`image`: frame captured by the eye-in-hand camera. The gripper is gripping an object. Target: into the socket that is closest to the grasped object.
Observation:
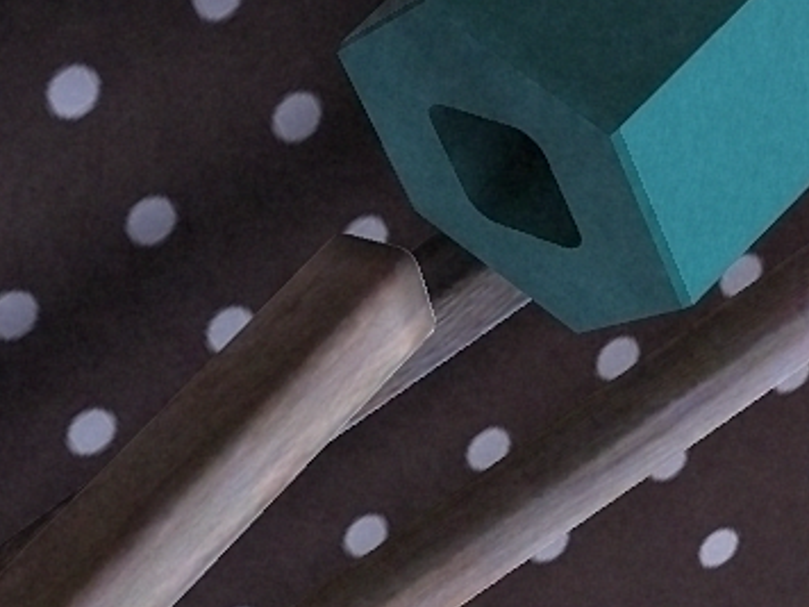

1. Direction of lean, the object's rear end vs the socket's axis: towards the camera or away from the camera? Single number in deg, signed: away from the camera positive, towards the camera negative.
-11
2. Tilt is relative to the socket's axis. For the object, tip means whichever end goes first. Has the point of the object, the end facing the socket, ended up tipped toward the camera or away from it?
Away from it
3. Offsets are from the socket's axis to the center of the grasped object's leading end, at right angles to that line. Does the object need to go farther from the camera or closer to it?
Farther from the camera, by 3.2 mm.
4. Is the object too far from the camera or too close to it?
Too close to the camera, by 3.2 mm.
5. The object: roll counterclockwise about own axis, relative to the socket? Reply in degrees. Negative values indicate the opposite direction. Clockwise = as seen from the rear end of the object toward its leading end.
-3
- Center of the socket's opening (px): [504, 176]
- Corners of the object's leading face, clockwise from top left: [331, 224], [418, 246], [444, 332], [359, 309]
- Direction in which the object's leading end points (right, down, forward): [0.65, -0.65, 0.40]
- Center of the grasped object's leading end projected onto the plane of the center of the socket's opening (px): [514, 153]
